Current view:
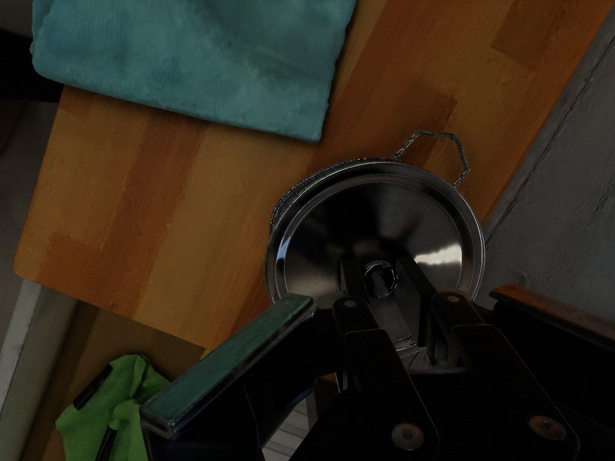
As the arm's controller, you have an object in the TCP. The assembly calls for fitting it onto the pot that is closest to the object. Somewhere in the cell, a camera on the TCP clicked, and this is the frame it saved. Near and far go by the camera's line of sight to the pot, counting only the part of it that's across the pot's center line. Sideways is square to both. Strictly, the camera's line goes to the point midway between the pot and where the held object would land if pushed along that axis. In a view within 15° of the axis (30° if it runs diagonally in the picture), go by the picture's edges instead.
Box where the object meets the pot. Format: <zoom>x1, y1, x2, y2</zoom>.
<zoom>200, 90, 550, 440</zoom>
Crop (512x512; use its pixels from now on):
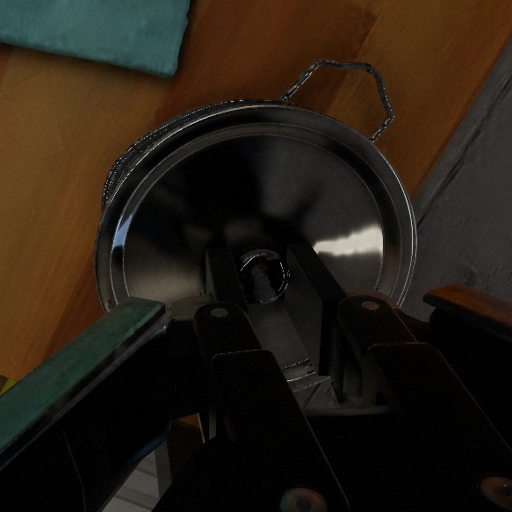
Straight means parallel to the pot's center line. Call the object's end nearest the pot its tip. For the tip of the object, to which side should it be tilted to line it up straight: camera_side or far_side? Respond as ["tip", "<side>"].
["tip", "far_side"]
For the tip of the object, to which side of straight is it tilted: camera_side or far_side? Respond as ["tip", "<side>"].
["tip", "camera_side"]
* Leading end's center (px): [253, 261]
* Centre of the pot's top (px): [242, 234]
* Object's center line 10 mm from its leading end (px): [260, 276]
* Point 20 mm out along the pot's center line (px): [253, 254]
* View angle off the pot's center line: 21°
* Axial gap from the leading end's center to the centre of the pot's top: 2.69 cm
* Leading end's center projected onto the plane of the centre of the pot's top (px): [239, 234]
